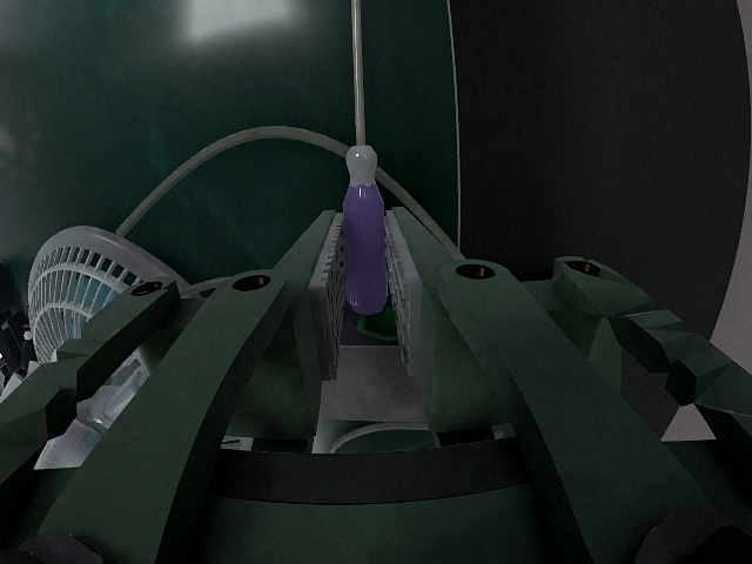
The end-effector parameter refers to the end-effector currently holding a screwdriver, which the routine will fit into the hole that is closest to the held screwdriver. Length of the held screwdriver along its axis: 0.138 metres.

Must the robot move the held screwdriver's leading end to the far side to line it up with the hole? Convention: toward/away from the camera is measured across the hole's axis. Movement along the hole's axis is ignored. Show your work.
Leading end at x=368, y=310, hole at x=391, y=321
Gap along the axis ≈ 0.8 mm
Pushed straight in, it lands at x=368, y=311
Its miss has a component of 10.5 px to the far side
Scale that way ≈ 1.24 px/mm
Offset = 10.5 / 1.24 = 8.5 mm
Final answer: No
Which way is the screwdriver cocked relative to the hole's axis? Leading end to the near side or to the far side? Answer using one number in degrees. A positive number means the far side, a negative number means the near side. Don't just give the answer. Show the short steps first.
If it were straight, the screwdriver would be seen about 63° from end-on
It's seen about 69° from end-on
Its tail end leans 69 - 63 = 6° to the far side, so its leading end points to the near side
Final answer: -6
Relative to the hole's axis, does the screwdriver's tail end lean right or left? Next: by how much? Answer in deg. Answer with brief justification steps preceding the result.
Leading end at x=368, y=310
50 mm back along its center line: x=362, y=179
If it were straight, that would be at x=360, y=179
The difference has a component of 1.6 px right
At about 2.84 px/mm, that's 1.6 / 2.84 = 0.6 mm
Its tail end leans asin(0.6 / 50) = 1° that way, so its leading end points left
Final answer: Right, 1°
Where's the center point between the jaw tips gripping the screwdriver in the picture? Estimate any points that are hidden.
x=365, y=241
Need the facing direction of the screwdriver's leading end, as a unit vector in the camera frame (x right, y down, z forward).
[0.04, 0.96, 0.28]
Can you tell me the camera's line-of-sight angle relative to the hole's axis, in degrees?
61°
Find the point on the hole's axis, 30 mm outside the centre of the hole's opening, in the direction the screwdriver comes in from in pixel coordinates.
x=388, y=242
